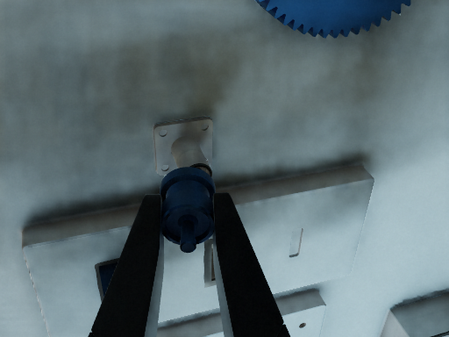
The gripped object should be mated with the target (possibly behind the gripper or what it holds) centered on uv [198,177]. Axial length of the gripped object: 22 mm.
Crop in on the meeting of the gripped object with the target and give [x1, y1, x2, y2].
[110, 140, 250, 280]
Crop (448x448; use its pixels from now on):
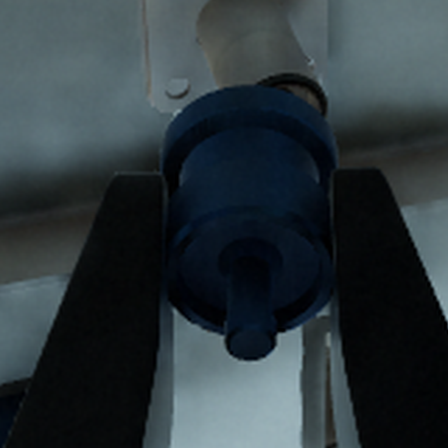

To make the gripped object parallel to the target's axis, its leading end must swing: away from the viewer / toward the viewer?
toward

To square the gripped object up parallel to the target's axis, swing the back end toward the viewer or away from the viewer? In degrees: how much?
4.8 degrees away

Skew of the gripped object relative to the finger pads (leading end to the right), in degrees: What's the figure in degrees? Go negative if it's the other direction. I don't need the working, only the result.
0.0

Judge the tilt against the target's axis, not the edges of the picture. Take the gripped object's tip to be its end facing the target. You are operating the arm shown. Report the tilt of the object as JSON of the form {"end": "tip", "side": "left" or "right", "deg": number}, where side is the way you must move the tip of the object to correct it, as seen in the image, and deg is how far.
{"end": "tip", "side": "left", "deg": 13.4}

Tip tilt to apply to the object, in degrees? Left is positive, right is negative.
+13.4°
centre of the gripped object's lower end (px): (249, 153)
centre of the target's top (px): (282, 117)
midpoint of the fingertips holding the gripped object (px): (232, 191)
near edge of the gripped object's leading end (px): (220, 85)
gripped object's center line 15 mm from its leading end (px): (250, 275)
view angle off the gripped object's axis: 38.0 degrees
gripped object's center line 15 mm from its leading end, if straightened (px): (298, 271)
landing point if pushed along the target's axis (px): (238, 127)
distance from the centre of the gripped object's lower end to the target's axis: 4 mm
